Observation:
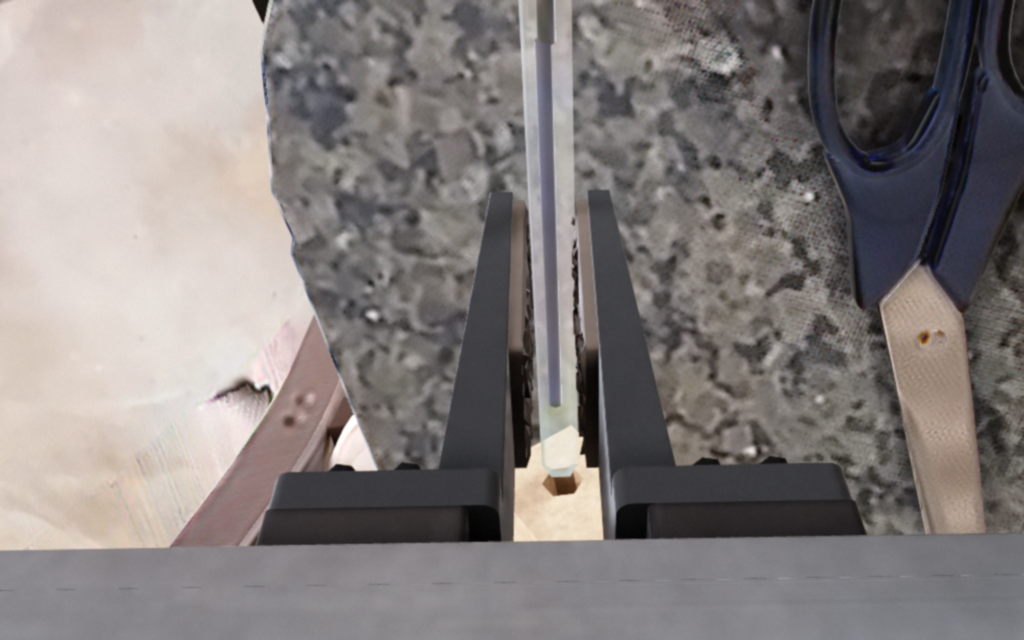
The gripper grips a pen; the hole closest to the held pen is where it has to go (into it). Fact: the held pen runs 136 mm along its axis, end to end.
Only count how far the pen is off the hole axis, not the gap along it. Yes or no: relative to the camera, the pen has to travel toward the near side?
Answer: Yes
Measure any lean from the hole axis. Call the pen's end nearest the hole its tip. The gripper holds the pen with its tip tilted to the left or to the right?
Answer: The tip is tilted to the left.
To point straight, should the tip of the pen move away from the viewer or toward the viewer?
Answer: toward
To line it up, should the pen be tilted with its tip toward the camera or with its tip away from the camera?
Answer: Tilt it 5° with its tip toward the camera.
